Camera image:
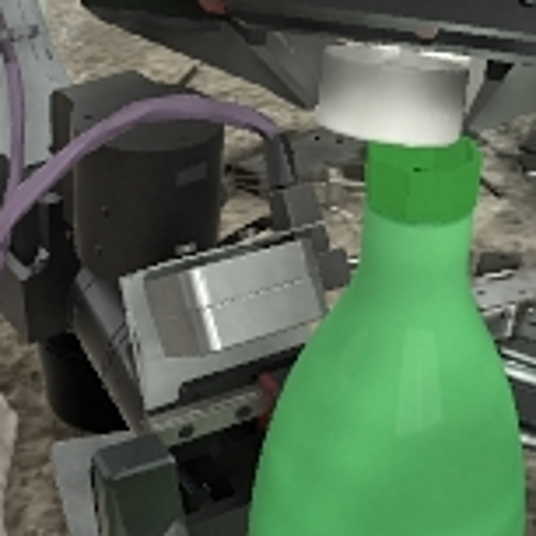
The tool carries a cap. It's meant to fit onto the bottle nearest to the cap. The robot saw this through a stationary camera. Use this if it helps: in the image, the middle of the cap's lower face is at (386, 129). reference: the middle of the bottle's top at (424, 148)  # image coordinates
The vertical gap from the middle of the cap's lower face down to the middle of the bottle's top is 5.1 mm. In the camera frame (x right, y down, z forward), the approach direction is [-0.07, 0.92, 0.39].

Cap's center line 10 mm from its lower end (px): (393, 81)
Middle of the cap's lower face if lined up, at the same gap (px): (426, 126)
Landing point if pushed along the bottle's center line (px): (384, 152)
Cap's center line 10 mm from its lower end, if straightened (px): (389, 84)
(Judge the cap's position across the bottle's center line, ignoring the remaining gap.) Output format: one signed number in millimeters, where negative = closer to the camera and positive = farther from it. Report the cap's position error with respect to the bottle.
-4
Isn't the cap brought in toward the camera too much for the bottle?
Yes
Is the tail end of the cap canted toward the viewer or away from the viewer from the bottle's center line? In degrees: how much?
Away, 13°
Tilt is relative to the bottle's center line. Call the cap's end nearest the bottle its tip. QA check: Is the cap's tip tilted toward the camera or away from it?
The tip is tilted 13° toward the camera.
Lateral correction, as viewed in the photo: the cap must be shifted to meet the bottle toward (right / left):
Right
